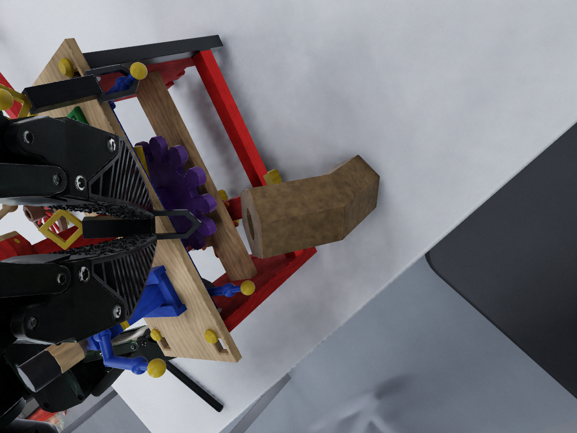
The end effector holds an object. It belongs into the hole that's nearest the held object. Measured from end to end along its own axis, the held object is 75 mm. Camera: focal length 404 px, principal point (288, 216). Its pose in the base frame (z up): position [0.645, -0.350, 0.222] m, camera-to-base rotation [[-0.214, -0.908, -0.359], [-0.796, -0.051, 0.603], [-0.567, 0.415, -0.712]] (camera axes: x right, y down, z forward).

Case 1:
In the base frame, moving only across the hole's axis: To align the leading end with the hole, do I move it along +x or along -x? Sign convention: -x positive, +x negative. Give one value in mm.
+6.2

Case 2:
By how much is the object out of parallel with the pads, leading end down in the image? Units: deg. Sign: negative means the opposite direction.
0.0

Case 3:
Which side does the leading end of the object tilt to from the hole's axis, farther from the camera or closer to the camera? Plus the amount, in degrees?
farther, 1.5 degrees

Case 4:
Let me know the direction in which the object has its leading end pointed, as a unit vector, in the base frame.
[-0.29, -0.55, -0.78]

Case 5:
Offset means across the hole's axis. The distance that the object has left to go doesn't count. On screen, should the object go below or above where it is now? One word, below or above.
below

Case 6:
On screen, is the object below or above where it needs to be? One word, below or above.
above

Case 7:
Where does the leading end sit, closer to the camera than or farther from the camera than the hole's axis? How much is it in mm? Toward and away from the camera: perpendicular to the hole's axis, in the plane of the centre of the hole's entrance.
Hard to tell from this view: somewhere between 11.0 mm closer and 0.0 mm. A closer look or another angle would help.

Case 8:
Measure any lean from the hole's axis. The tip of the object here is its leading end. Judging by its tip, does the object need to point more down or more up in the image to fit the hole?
up

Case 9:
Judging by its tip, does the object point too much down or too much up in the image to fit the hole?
down

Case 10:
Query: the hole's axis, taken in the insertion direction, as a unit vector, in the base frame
[-0.14, -0.54, -0.83]

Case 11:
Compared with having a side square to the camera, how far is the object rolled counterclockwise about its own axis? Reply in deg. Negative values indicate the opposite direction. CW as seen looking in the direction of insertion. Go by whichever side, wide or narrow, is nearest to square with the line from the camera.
-16.0

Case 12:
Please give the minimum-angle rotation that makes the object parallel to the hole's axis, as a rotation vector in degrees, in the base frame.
[1, -8, 5]

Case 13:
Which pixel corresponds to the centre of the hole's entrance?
(250, 224)

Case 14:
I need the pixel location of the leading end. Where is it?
(201, 223)

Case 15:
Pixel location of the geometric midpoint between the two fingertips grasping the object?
(143, 227)

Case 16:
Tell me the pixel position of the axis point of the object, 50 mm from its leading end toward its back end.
(97, 227)

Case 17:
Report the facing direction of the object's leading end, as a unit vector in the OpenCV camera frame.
[0.94, -0.03, 0.33]

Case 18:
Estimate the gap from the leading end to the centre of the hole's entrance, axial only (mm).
26.4 mm

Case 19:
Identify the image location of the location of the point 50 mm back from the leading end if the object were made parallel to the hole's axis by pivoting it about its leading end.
(99, 243)

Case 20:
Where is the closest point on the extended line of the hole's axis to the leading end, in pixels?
(203, 233)

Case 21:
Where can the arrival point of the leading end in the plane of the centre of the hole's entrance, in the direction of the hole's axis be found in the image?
(249, 213)
